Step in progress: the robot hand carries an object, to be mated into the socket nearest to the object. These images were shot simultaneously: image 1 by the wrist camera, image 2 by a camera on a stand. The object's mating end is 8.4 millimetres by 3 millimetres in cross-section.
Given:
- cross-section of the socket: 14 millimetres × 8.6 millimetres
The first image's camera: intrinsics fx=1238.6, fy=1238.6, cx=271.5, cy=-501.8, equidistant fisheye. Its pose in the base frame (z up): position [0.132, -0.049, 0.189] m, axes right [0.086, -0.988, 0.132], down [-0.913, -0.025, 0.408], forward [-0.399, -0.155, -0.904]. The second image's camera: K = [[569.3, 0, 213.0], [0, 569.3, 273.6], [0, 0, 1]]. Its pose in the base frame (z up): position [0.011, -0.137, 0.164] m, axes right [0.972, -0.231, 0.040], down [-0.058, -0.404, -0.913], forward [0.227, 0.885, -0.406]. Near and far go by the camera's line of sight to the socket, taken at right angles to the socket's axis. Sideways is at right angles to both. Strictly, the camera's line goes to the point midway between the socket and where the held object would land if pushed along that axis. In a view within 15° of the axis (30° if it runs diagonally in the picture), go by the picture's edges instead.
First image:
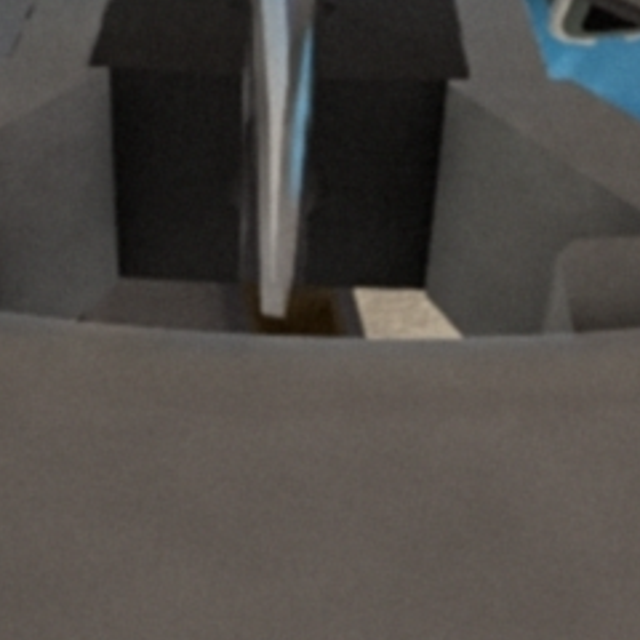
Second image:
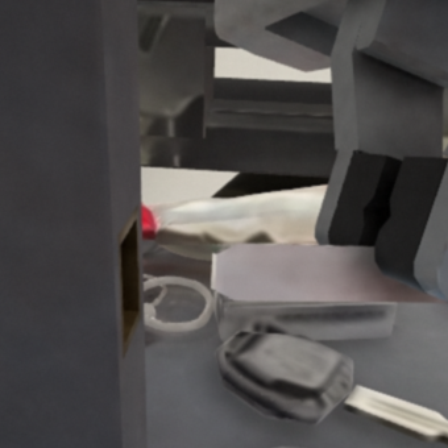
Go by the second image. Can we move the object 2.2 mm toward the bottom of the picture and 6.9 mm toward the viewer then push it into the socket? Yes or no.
No. Tilt the object's tail end 3° toward the bottom of the picture and 23° toward the viewer, pivoting on its leading end. Turn it 21° anticlockwise, as seen from its tail end. Then make that move, and push it straight in.
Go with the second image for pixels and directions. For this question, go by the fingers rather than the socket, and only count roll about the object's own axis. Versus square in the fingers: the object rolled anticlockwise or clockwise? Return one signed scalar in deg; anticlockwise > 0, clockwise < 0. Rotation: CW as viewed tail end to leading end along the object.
-7
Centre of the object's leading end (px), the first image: [278, 295]
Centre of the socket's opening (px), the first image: [304, 355]
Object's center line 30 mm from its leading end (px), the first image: [284, 73]
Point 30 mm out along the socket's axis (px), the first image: [455, 194]
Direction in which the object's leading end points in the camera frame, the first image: [-0.01, 0.95, 0.31]
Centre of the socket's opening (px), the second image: [130, 281]
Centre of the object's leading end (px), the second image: [213, 271]
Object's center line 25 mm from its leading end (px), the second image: [367, 274]
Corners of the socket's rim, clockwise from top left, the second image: [136, 218], [139, 311], [124, 345], [120, 244]
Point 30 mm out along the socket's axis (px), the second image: [367, 299]
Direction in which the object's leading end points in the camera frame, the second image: [-0.95, -0.01, -0.32]
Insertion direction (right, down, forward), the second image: [-0.99, -0.08, 0.07]
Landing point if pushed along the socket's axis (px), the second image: [142, 266]
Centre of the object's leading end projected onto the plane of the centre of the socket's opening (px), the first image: [235, 342]
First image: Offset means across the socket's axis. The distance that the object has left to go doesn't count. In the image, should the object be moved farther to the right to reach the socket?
Yes
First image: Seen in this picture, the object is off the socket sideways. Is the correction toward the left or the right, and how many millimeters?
Toward the right, 5.9 mm
